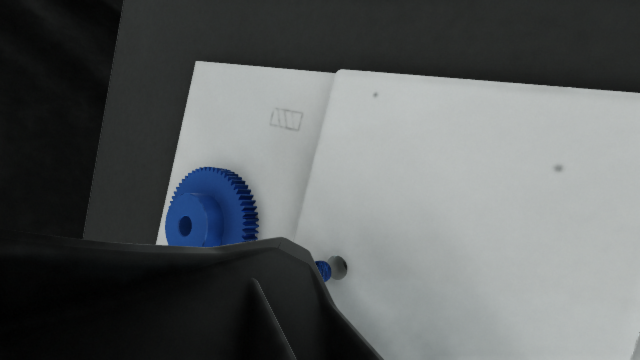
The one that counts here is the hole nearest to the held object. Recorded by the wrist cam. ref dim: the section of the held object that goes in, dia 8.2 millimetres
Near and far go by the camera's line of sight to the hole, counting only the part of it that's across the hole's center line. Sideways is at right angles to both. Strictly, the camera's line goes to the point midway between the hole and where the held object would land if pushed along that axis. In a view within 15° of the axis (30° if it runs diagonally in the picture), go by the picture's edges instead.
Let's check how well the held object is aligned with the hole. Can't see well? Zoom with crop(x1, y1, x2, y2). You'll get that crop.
crop(290, 210, 390, 310)
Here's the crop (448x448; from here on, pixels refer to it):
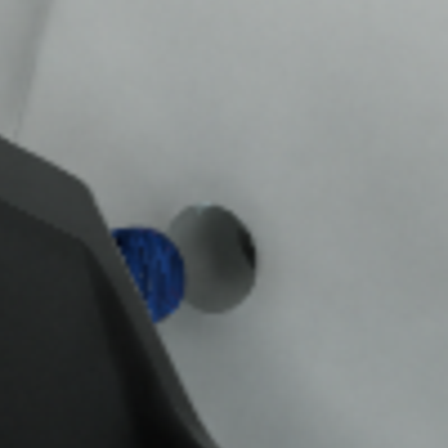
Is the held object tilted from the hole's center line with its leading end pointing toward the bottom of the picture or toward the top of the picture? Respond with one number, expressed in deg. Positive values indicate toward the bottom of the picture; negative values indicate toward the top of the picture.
+2
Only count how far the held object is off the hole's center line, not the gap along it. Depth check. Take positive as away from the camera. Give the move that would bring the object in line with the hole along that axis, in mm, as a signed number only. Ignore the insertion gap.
-3.6
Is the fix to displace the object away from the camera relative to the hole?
No
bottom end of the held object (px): [142, 275]
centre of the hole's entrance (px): [208, 258]
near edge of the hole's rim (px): [252, 244]
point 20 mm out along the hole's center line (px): [76, 302]
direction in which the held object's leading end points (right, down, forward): [0.47, 0.14, 0.87]
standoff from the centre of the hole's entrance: 0.50 cm
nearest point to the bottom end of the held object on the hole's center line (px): [178, 268]
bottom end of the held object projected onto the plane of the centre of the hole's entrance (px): [173, 265]
